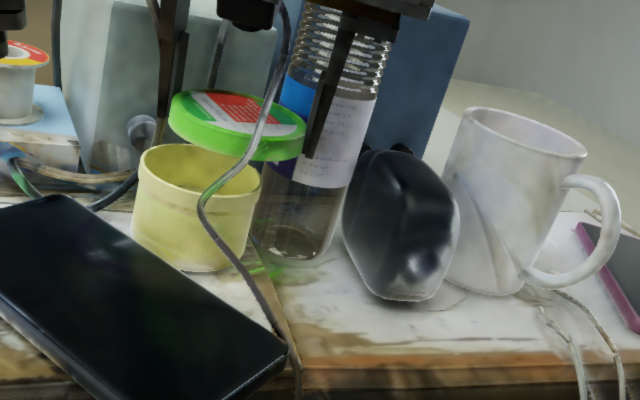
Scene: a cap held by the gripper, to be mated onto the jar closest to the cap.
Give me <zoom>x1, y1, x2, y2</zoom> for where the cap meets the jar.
<zoom>0, 0, 320, 320</zoom>
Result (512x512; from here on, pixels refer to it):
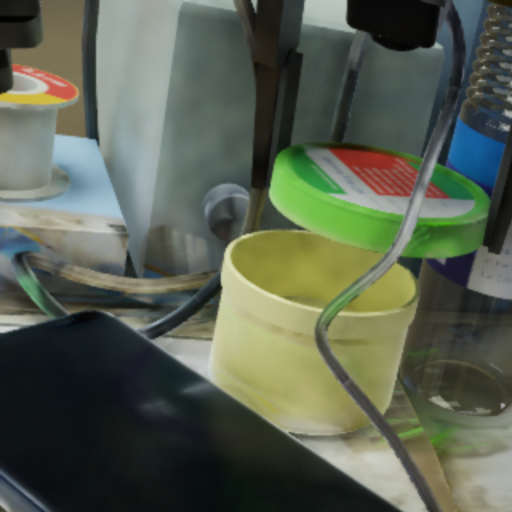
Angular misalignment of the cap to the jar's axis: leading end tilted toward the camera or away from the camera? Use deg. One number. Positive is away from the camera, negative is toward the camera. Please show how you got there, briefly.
If it were straight, the cap would be seen about 71° from end-on
It's seen about 71° from end-on
Its tail end leans 71 - 71 = 0°
=> 0
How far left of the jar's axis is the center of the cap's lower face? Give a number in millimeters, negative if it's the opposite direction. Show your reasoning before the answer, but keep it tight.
Leading end at [379, 213], jar at [325, 269]
Gap along the axis ≈ 22.9 mm
Pushed straight on, it lands at [364, 275]
Its miss has a component of 40.3 px right
Scale that way ≈ 3.03 px/mm
Offset = 40.3 / 3.03 = 13.3 mm
=> -13.3
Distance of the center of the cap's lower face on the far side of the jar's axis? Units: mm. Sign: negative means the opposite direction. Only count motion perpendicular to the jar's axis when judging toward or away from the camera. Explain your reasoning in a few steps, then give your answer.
Leading end at [379, 213], jar at [325, 269]
Gap along the axis ≈ 22.9 mm
Pushed straight on, it lands at [364, 275]
Its miss has a component of 2.7 px away from the camera
Scale that way ≈ 1.16 px/mm
Offset = 2.7 / 1.16 = 2.3 mm
=> 2.3
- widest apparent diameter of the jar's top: 198 px
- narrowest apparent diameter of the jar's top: 77 px
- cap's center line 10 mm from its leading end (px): [385, 184]
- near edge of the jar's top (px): [314, 309]
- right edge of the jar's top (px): [420, 290]
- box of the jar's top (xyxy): [226, 229, 420, 315]
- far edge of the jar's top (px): [334, 235]
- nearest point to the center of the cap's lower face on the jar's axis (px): [338, 205]
